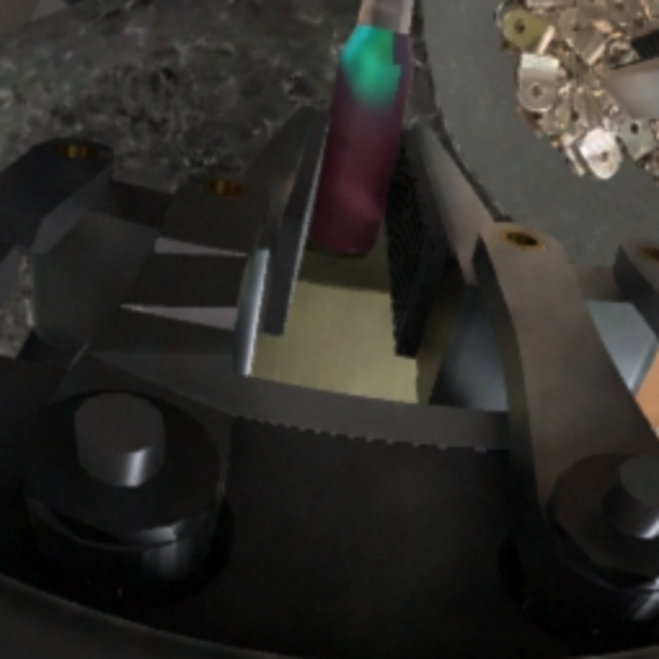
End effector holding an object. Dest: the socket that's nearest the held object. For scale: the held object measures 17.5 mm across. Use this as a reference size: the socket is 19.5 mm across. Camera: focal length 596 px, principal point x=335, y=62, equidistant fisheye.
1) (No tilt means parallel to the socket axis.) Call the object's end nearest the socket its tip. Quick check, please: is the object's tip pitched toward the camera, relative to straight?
No

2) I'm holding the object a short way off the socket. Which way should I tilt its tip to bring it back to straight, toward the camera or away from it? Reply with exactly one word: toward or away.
toward

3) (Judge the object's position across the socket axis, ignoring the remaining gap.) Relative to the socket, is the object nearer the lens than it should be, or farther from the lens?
Nearer

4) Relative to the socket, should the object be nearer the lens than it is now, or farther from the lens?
Farther

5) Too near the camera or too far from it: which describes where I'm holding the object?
Too near the camera.

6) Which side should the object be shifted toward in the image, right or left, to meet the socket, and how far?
Left, 2.3 mm

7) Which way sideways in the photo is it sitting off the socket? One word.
right

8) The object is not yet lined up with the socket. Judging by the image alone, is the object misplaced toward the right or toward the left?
Toward the right
